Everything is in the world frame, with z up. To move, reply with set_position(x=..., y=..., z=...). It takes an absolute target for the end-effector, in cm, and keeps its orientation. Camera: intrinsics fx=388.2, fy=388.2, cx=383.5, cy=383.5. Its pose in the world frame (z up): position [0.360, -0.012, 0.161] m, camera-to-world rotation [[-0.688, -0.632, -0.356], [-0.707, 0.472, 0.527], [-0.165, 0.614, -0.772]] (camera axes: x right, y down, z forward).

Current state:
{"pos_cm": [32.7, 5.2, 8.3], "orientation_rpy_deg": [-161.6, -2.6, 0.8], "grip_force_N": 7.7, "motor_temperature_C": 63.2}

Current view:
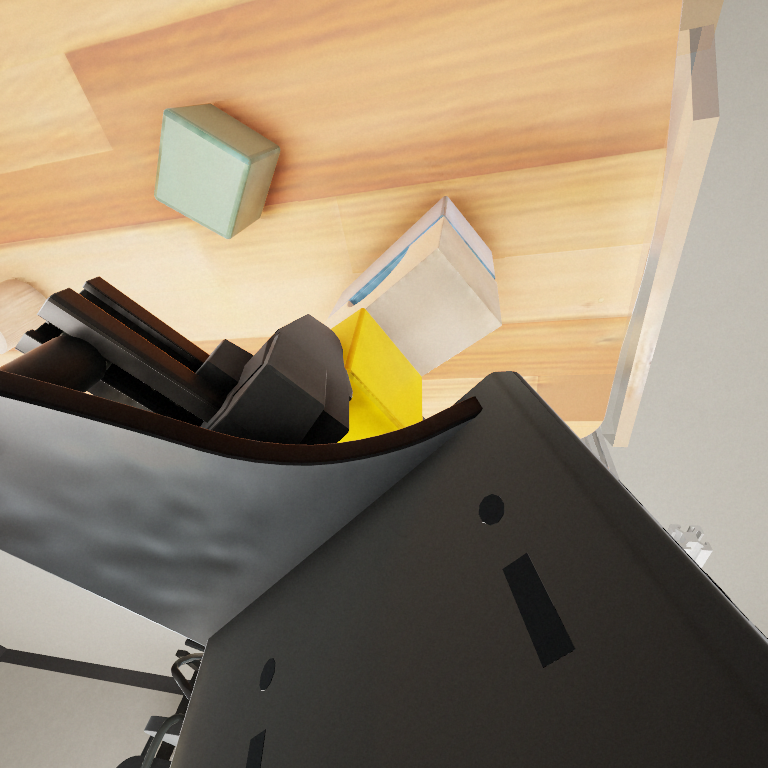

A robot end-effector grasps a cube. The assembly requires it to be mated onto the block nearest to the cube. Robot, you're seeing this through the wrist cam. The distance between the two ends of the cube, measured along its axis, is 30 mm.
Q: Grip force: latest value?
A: 7.7 N
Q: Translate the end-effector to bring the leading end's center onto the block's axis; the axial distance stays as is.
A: set_position(x=32.1, y=4.6, z=8.3)
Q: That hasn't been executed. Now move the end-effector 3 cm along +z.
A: set_position(x=32.7, y=5.2, z=11.3)
